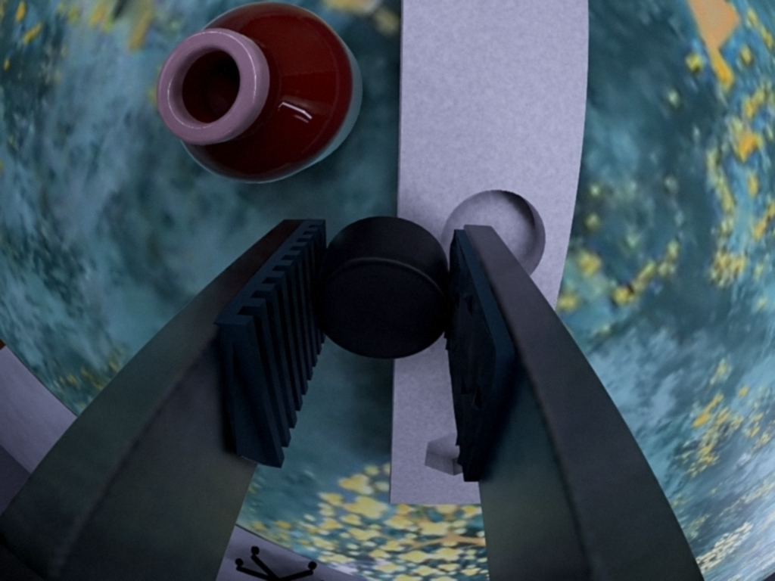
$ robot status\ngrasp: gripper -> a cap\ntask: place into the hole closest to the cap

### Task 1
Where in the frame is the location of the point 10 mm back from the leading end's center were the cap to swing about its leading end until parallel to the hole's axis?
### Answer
(382, 292)

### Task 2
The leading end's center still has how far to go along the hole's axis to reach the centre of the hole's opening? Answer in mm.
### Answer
13.7 mm

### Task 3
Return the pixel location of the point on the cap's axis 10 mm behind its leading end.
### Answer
(382, 302)

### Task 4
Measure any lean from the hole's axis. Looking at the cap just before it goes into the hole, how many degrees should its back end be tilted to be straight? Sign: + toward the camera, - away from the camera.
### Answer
+12.0°

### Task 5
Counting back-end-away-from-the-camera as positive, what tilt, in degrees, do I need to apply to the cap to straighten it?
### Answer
-12.0 degrees

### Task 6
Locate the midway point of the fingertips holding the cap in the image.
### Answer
(385, 276)

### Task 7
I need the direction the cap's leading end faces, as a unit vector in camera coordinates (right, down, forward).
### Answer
[0.06, -0.62, 0.78]

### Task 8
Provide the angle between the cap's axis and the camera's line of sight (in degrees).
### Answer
35.7°

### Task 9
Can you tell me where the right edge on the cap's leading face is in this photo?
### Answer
(446, 257)

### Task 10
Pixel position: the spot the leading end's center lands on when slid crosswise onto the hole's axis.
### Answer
(508, 264)

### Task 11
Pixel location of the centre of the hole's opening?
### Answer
(494, 243)

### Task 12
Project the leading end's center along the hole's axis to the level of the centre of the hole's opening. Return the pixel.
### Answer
(388, 248)

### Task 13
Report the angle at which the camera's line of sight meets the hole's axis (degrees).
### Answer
22.7°

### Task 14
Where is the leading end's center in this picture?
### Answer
(385, 270)
